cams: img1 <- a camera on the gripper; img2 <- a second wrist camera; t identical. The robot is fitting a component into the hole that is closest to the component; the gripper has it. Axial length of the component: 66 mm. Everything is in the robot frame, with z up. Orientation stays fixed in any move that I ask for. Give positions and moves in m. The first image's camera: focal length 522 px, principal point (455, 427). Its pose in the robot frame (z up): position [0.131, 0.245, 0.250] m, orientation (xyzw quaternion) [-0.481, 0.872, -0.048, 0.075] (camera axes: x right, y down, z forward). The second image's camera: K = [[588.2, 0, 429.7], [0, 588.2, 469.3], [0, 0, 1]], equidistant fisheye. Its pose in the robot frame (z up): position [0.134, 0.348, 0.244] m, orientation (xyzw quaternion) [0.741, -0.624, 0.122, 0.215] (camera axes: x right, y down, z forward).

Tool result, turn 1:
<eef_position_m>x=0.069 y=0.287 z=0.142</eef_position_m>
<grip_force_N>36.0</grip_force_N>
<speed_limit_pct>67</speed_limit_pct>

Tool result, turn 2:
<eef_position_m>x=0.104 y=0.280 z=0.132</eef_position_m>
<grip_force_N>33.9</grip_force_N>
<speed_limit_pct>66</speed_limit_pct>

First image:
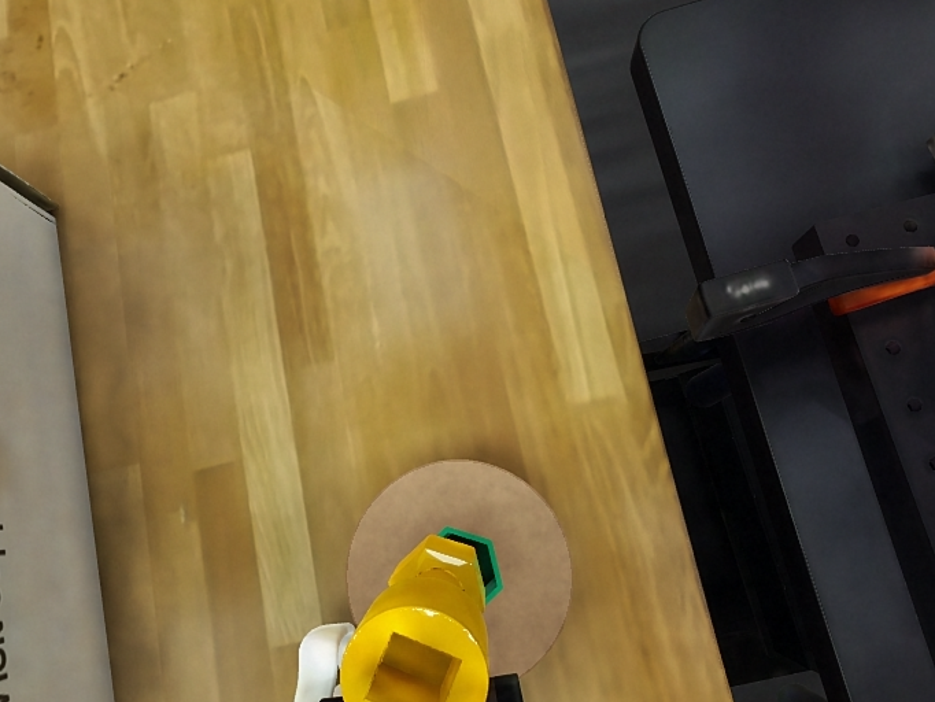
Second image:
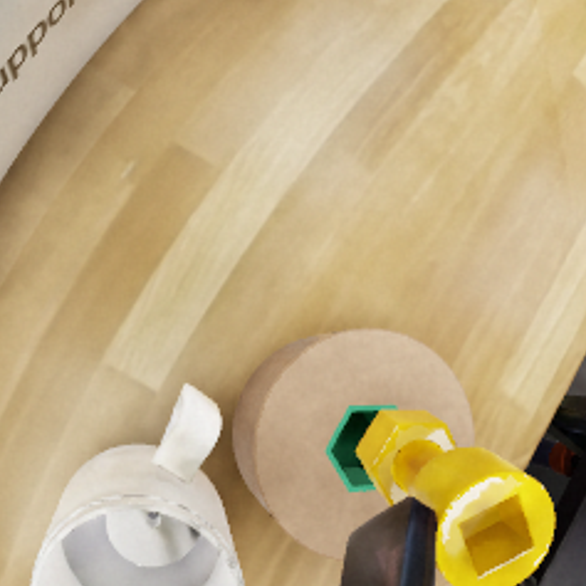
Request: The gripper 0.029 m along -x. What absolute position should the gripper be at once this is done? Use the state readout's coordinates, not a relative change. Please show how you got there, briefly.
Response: Now at x=0.104 y=0.280 z=0.132
Move by x=-0.029 y=0.000 z=0.000
x: 0.104 - 0.029 = 0.075
y: 0.280 + 0.000 = 0.280
z: 0.132 + 0.000 = 0.132
So: x=0.075 y=0.280 z=0.132
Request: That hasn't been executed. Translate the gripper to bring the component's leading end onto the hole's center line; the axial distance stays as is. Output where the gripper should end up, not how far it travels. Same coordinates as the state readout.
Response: x=0.101 y=0.278 z=0.132
